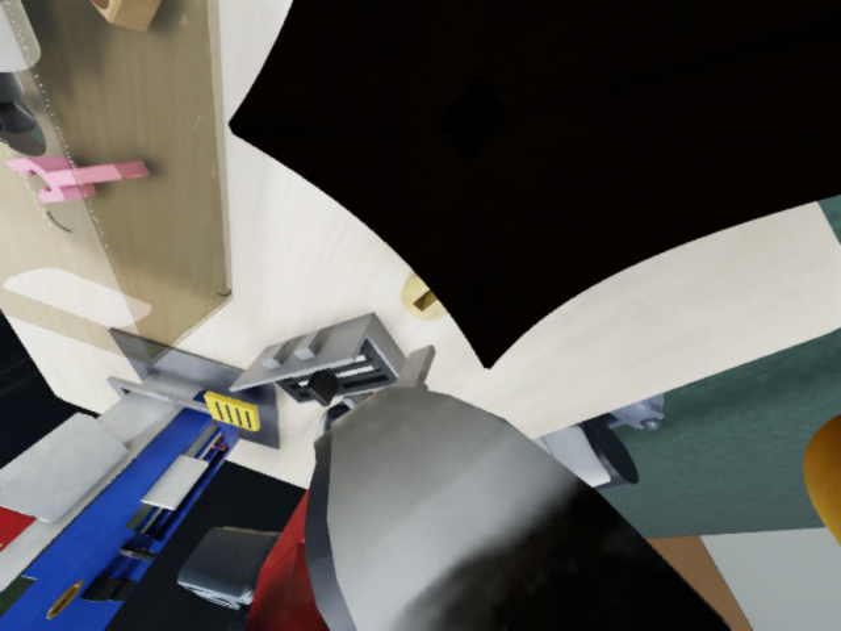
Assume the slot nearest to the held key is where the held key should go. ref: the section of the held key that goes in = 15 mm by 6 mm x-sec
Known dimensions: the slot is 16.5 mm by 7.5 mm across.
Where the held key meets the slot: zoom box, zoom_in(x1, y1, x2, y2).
zoom_in(370, 250, 510, 390)
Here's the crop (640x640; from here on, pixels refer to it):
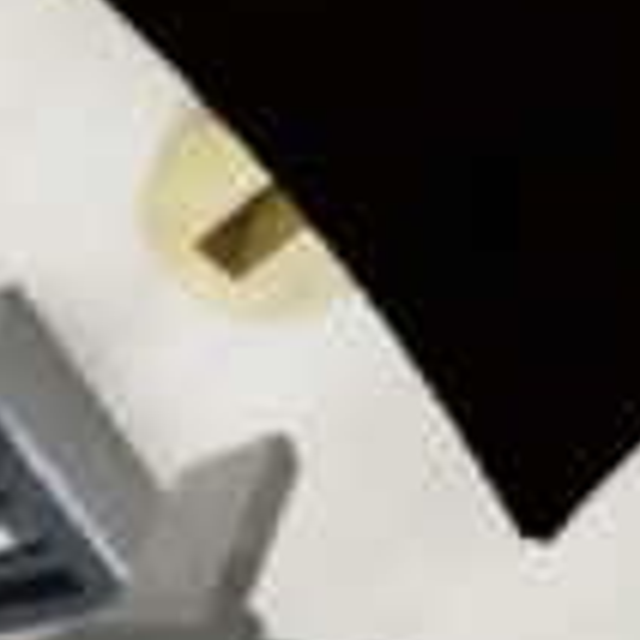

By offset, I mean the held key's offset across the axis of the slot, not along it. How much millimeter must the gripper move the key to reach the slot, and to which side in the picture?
3 mm to the left

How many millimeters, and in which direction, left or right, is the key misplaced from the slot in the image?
3 mm, right

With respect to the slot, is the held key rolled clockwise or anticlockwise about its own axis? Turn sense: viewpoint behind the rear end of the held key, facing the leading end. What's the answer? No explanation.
Clockwise

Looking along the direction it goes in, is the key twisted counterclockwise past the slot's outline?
No.

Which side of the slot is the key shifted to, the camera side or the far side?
The camera side, 2 mm.

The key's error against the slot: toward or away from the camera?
Toward

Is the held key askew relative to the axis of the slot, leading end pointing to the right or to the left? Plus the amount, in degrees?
Right, 10°

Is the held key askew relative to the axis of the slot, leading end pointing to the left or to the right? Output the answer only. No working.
Right
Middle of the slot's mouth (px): [260, 227]
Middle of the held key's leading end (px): [248, 447]
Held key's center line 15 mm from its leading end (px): [193, 572]
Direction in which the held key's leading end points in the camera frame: [0.31, -0.59, 0.75]
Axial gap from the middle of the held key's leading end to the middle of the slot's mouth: 38 mm
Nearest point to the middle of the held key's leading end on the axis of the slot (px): [212, 452]
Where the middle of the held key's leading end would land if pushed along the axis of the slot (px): [288, 221]
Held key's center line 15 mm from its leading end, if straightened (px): [225, 577]
